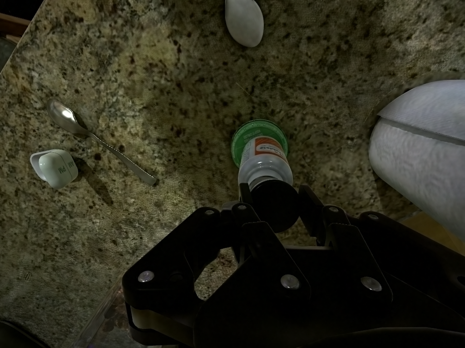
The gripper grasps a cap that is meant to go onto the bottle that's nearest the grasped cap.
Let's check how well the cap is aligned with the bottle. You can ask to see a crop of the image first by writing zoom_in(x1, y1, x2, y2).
zoom_in(210, 160, 310, 260)
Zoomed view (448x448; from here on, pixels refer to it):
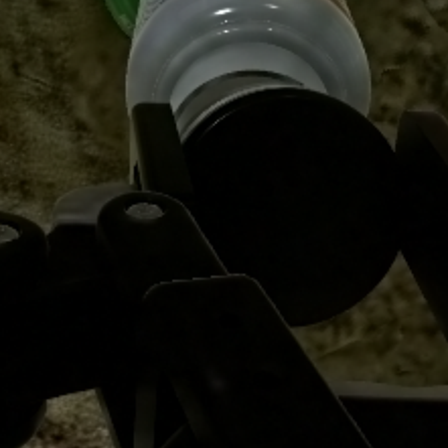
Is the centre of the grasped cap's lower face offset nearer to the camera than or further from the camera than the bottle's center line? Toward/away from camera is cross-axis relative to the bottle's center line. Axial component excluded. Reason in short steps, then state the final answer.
Leading end at (272, 193), bottle at (251, 149)
Gap along the axis ≈ 8.3 mm
Pushed straight on, it lands at (269, 170)
Its miss has a component of 23.4 px further from the camera
Scale that way ≈ 4.78 px/mm
Offset = 23.4 / 4.78 = 4.9 mm
Answer: further
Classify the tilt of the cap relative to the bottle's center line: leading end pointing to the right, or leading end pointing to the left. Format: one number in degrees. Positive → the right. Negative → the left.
-8
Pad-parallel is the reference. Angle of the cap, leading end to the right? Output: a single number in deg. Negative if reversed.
0
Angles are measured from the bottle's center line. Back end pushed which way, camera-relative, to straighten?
Away from the camera.
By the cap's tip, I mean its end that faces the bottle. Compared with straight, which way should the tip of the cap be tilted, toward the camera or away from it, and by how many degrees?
Toward the camera, 18°
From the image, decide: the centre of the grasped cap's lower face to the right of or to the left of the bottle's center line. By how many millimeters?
2.7 mm right
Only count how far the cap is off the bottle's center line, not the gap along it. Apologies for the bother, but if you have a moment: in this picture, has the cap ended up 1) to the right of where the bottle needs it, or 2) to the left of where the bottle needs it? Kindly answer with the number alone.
1
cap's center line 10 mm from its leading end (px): (282, 205)
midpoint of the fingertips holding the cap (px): (277, 155)
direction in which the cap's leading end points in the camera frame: [0.00, -0.06, 1.00]
